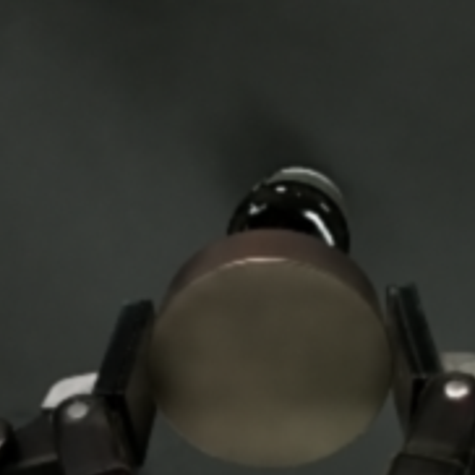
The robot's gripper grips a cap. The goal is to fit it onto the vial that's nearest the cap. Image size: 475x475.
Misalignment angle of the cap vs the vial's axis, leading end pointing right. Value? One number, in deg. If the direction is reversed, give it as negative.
-4.4
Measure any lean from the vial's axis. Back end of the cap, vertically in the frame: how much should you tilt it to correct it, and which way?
11.0°, up
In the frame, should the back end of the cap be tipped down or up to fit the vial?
up
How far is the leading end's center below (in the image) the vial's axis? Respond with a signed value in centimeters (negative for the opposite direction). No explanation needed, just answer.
-1.39
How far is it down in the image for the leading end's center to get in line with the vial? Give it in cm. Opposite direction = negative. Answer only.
1.39
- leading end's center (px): [270, 333]
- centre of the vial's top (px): [283, 254]
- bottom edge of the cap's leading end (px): [270, 423]
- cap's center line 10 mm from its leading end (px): [269, 355]
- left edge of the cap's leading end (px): [159, 333]
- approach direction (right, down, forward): [0.11, -0.18, 0.98]
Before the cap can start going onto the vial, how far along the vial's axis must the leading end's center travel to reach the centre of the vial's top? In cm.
Unclear from nearly end-on: roughly 15.30 to 18.70 cm. A side view would help.
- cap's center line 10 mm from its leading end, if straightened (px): [266, 347]
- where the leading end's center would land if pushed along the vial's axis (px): [303, 225]
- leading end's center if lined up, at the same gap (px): [232, 385]
